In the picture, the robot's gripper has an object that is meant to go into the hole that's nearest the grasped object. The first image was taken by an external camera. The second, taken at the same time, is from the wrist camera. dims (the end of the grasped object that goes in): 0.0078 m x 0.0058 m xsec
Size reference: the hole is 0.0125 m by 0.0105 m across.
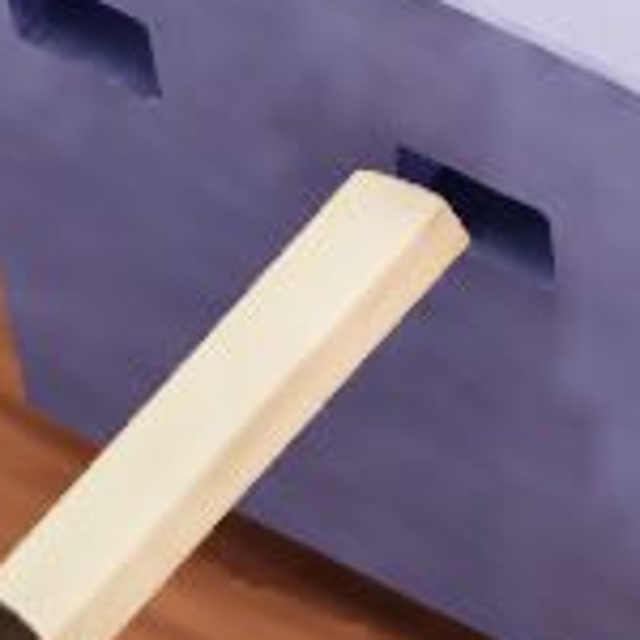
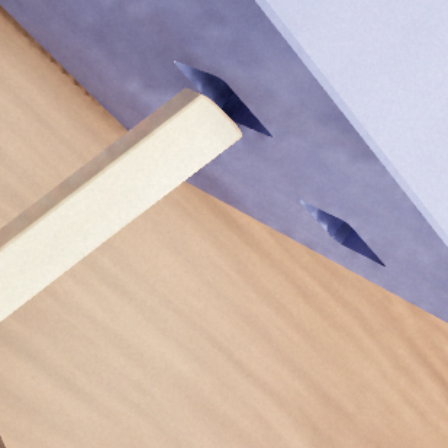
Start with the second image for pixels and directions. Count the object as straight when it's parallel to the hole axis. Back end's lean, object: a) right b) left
b
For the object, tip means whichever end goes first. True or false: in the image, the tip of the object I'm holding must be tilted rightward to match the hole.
False
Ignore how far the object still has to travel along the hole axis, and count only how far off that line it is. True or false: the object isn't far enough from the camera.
True
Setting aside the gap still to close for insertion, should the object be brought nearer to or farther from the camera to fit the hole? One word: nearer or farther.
farther
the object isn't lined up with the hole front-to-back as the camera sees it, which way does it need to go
back, away from the camera
